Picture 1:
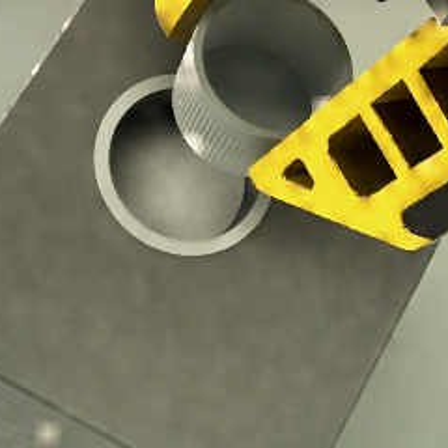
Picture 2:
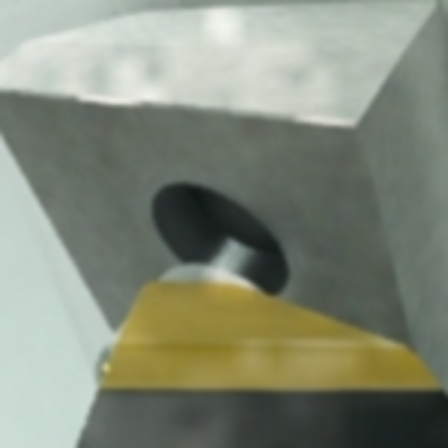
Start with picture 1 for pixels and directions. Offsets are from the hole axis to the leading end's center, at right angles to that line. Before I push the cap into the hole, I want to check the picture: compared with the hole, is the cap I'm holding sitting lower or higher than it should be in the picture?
higher
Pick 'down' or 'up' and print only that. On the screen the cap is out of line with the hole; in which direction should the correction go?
down
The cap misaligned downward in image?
No
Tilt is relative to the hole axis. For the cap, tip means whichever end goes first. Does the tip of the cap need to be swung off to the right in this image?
No.
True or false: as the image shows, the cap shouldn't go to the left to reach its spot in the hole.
False
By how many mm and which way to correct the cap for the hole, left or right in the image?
6.9 mm left
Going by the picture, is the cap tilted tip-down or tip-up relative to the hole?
tip-down
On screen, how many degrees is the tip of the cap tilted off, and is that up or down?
7.8°, down
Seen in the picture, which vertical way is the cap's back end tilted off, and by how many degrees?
Up, 7.8°
